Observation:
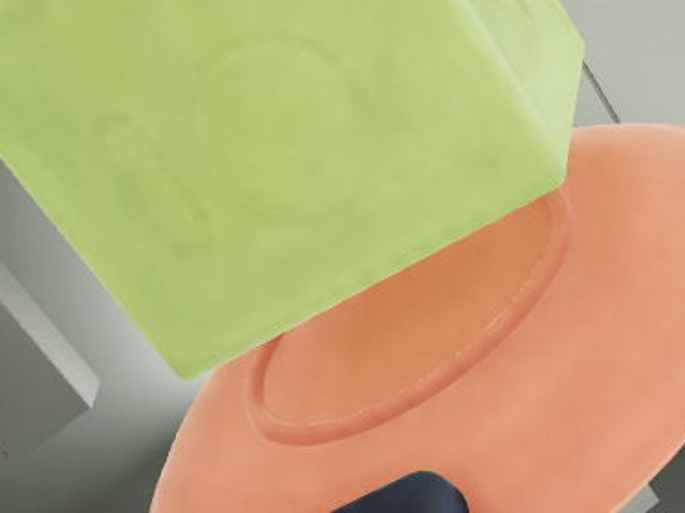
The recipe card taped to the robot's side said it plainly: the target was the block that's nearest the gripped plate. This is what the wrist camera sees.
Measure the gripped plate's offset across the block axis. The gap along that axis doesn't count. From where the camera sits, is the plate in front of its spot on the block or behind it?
behind
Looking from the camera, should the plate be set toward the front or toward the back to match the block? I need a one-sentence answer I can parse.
It should be set toward the front.
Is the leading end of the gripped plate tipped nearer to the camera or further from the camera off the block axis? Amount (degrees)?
Nearer, 7 degrees
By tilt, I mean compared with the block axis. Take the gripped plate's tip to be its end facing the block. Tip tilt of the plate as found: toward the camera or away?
As found, the tip is tilted 7° toward the camera.
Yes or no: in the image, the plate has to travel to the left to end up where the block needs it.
No
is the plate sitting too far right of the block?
no
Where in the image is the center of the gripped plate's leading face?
(396, 289)
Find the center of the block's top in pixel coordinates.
(406, 201)
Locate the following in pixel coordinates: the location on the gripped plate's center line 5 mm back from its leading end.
(416, 315)
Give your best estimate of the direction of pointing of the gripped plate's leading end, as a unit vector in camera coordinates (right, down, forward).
[-0.54, -0.77, -0.34]
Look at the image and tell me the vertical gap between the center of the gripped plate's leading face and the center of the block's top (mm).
9.9 mm
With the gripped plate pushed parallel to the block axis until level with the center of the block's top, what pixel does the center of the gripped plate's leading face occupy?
(356, 232)
